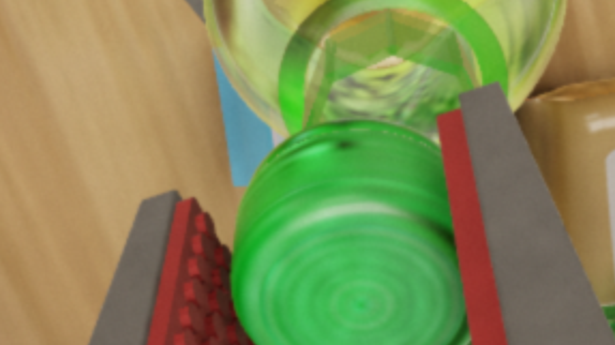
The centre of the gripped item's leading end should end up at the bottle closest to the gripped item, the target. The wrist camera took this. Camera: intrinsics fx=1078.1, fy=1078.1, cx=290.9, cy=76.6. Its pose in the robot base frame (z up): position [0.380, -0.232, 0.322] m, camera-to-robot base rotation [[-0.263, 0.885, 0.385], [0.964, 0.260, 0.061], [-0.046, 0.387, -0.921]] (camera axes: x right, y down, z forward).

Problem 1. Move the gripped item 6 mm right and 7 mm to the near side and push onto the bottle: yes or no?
No. Swing the gripped item's back end 8° to the near side, pivoting on its leading end. Then make that move, and guide it straight on.
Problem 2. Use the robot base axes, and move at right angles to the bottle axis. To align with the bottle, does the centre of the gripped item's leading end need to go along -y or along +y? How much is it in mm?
3 mm +y
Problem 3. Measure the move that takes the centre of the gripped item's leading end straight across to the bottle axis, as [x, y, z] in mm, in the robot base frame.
[-8.3, 2.9, 0.0]
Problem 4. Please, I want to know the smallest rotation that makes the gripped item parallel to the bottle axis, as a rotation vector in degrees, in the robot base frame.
[3, -7, 0]
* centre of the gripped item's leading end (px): (357,210)
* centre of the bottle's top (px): (396,134)
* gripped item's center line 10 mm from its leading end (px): (359,263)
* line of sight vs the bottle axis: 26°
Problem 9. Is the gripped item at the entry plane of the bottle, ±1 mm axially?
no
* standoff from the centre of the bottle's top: 7 mm
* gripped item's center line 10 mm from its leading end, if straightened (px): (358,253)
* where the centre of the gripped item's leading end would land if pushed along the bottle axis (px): (356,182)
